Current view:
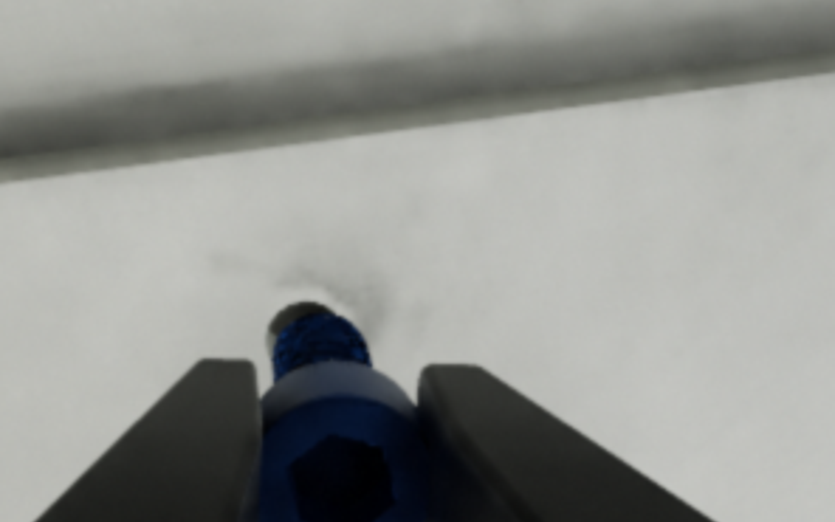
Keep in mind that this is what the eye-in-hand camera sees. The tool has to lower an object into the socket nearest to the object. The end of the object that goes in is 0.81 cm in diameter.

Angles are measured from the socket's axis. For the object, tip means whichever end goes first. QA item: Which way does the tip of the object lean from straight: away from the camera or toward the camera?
The tip leans 2.2° away from the camera.

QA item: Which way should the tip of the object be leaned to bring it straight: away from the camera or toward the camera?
The tip should be leaned 2.2° toward the camera.

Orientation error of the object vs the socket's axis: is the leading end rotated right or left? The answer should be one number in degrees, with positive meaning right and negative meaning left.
3.1

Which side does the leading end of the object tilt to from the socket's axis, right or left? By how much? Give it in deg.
3.1° right

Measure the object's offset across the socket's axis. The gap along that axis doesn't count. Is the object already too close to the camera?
Yes

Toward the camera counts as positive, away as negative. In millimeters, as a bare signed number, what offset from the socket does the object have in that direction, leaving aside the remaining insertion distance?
13

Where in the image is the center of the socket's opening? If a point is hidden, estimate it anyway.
(306, 340)

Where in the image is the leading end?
(319, 356)

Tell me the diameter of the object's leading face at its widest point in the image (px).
98

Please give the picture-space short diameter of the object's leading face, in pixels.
91

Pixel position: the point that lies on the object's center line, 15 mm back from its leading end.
(330, 418)

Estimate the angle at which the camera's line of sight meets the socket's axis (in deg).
19.3

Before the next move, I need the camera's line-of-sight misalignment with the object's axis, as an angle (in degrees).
18.1

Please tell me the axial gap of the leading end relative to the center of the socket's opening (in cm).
4.3

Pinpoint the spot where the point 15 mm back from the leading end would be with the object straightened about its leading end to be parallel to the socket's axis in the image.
(342, 421)

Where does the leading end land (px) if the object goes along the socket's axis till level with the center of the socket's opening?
(275, 231)
